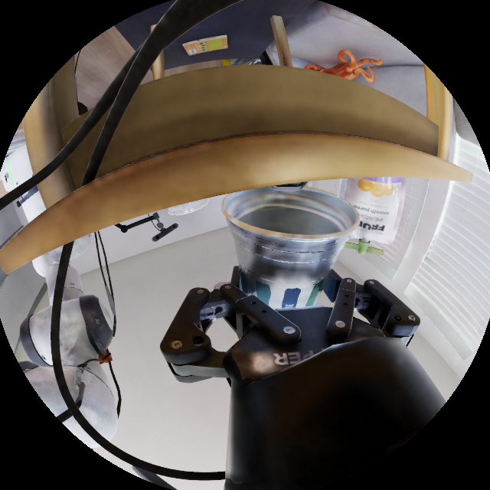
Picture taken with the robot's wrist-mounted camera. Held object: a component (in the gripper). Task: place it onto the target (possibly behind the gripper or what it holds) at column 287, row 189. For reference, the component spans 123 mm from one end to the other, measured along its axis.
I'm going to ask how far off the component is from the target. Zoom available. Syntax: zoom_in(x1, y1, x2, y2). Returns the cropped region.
zoom_in(130, 100, 380, 350)
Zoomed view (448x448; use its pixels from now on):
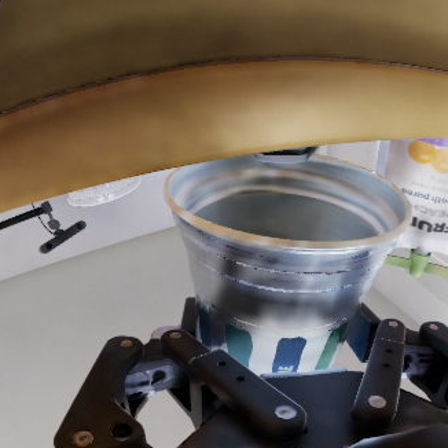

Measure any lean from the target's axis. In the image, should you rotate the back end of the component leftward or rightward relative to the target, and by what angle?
Rightward, 5°

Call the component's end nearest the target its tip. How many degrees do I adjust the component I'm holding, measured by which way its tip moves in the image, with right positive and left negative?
-5°

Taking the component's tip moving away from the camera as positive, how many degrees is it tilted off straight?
2°

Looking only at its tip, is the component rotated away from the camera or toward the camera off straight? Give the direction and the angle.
Away from the camera, 2°

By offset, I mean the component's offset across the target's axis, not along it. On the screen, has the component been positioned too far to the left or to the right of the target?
It has been positioned too far to the right.

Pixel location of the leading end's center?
[289, 179]

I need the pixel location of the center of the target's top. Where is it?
[282, 159]

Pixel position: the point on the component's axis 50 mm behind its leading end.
[278, 282]

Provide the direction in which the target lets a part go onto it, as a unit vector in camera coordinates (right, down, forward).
[-0.12, -0.81, -0.58]

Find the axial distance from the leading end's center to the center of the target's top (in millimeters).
7.2 mm

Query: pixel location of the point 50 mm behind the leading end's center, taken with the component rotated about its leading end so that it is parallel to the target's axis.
[287, 280]

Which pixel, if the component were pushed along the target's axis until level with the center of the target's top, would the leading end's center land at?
[289, 161]
